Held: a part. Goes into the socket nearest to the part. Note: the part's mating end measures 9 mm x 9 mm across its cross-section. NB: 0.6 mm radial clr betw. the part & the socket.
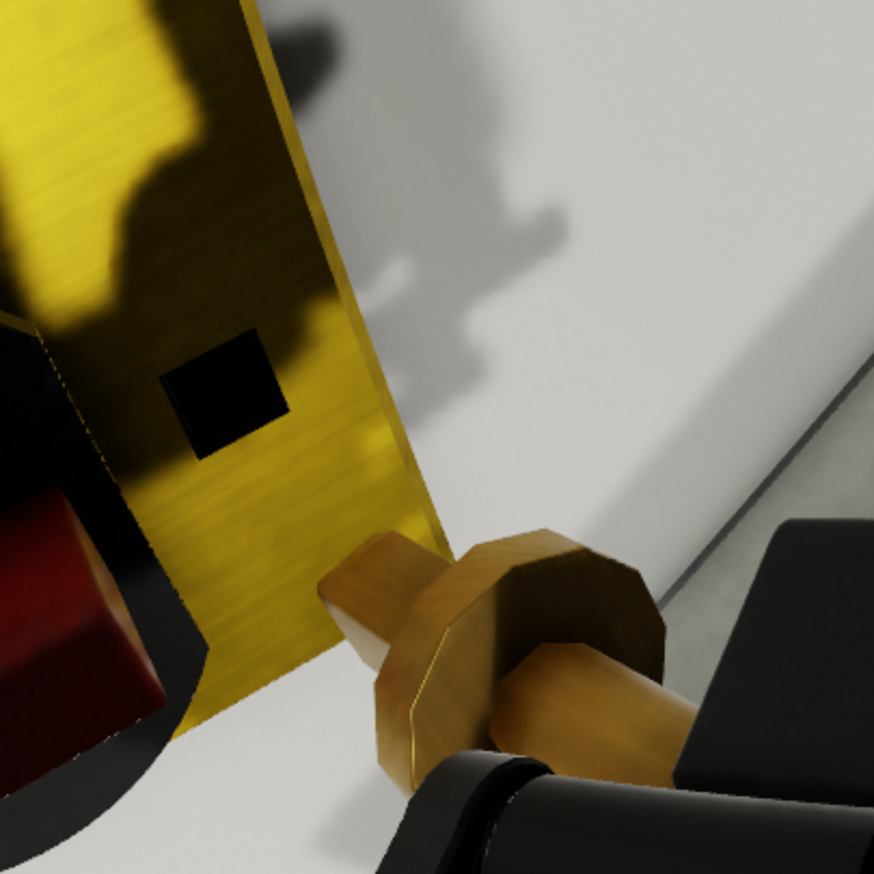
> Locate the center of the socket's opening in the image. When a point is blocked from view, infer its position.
[225, 394]
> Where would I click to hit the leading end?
[361, 585]
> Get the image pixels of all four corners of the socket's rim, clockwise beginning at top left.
[164, 378], [251, 333], [284, 410], [201, 454]
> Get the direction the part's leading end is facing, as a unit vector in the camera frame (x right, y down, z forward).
[-0.72, -0.20, 0.67]
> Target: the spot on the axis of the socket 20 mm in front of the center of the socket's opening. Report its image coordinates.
[286, 485]
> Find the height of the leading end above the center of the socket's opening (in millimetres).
36.0
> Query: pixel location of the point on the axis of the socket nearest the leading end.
[349, 574]
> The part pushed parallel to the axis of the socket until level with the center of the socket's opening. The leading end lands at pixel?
[236, 405]
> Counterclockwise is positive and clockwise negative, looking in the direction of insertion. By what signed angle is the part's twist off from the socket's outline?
+5°
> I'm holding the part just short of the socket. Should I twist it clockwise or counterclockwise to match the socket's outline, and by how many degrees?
Clockwise, 5 degrees.
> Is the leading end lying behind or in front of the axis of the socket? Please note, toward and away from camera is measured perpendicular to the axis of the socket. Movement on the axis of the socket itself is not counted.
behind
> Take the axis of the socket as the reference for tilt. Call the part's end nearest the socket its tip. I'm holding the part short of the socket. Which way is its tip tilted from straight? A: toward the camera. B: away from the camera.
B
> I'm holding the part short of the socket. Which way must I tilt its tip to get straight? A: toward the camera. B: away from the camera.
A
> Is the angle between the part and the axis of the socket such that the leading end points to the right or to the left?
left
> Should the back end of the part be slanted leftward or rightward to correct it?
It should be slanted leftward.
